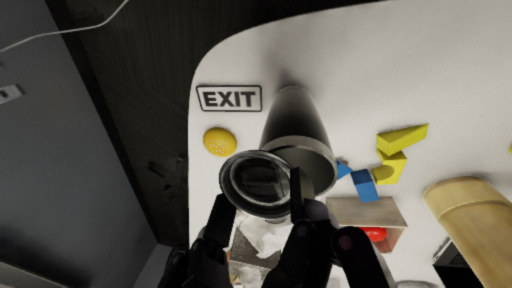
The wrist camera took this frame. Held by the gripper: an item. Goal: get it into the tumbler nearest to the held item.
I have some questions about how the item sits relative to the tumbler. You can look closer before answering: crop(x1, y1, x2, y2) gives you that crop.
crop(190, 28, 450, 288)
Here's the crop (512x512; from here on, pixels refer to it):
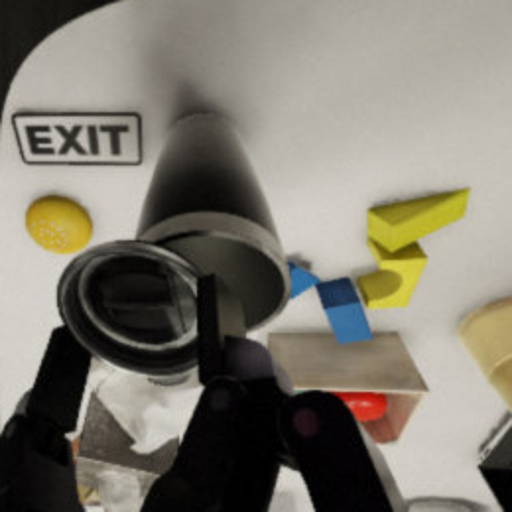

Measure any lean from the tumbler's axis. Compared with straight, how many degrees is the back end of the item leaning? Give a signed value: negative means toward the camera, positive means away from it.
-10°

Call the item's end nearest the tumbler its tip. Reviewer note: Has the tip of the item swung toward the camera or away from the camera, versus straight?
The tip has swung 10° away from the camera.

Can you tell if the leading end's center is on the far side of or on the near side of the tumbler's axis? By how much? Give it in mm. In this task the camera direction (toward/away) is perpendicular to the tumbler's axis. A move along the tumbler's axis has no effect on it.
far side, 1.0 mm

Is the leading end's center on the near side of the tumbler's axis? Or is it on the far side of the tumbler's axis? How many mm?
far side, 1.0 mm

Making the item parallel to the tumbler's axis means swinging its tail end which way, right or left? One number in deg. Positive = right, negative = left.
6

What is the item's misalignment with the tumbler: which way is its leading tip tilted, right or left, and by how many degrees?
Right, 6 degrees
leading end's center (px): [141, 300]
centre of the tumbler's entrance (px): [204, 292]
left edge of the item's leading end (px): [74, 289]
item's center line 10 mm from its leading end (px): [136, 316]
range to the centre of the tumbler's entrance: 15.1 cm
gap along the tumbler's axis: 7.2 mm
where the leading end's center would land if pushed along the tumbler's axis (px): [143, 288]
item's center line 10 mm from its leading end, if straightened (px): [138, 320]
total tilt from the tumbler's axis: 12 degrees
